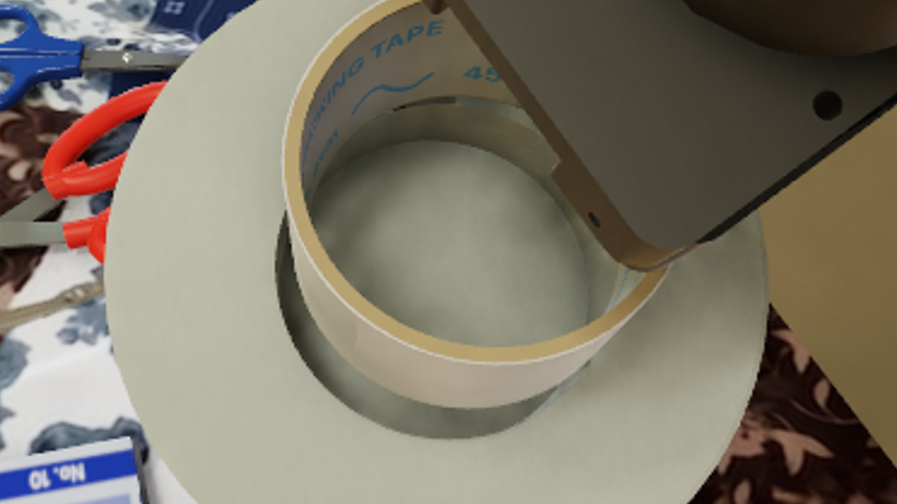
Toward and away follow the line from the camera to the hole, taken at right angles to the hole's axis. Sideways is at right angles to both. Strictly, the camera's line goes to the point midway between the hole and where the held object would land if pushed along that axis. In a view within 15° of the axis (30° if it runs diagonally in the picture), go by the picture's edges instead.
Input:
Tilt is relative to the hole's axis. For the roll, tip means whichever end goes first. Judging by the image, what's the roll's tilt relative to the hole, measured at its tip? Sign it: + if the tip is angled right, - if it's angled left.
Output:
3.7°
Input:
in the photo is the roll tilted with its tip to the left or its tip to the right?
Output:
right
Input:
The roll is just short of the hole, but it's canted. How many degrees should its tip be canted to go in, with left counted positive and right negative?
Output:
+3.7°
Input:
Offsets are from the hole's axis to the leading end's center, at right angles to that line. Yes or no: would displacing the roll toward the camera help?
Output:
Yes
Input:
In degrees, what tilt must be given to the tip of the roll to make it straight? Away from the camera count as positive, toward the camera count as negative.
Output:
+3.9°
